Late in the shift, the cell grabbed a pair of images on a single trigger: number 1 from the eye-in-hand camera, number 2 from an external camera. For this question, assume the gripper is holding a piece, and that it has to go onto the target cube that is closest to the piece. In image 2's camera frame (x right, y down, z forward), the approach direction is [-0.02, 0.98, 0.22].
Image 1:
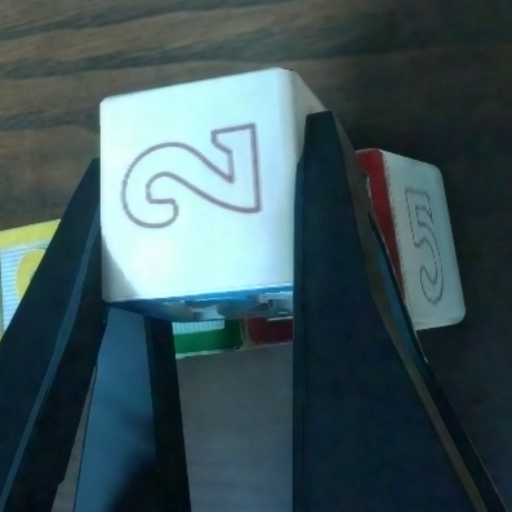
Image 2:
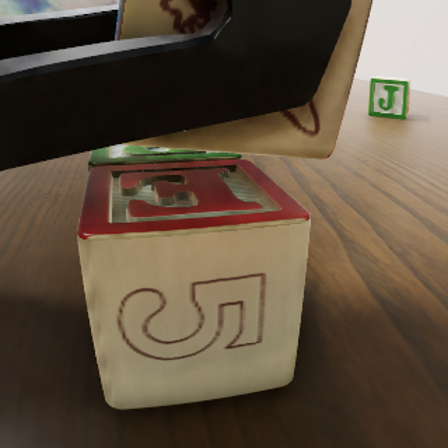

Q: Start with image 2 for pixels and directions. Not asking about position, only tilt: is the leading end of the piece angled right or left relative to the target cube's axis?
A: Left
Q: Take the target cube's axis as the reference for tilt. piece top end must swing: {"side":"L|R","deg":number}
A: {"side":"L","deg":9}
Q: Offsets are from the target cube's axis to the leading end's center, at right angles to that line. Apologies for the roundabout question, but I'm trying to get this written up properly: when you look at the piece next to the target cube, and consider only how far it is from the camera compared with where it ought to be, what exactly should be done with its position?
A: Move it closer to the camera
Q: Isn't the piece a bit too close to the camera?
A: No
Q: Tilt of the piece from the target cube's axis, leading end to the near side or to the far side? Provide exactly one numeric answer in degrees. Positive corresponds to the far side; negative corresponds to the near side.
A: 10
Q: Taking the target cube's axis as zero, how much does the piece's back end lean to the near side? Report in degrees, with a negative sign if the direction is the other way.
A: 10
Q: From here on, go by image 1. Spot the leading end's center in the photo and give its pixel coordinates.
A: (258,224)
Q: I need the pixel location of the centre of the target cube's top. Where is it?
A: (313,248)
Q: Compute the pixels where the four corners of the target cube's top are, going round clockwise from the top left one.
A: (226,176), (383,143), (413,332), (246,348)
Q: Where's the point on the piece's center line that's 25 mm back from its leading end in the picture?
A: (205,191)
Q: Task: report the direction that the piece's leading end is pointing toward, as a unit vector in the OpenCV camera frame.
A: [0.38, 0.31, 0.87]
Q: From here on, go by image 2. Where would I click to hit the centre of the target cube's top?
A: (183,187)
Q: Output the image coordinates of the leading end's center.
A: (205,116)
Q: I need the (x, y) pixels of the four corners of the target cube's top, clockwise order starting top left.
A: (88,164), (249,156), (319,217), (72,237)
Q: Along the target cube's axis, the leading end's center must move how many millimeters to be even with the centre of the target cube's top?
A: 10.0 mm
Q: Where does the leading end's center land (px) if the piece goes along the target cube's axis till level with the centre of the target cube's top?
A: (205,177)
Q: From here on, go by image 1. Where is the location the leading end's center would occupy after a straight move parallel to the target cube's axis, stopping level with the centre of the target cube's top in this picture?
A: (286,226)
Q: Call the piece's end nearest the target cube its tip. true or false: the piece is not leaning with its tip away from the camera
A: false
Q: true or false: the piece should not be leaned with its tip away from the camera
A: true
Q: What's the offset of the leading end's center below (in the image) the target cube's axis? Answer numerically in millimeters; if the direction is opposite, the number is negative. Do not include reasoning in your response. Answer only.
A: -3.4
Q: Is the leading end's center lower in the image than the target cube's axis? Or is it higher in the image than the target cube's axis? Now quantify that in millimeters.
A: Higher, 3.4 mm
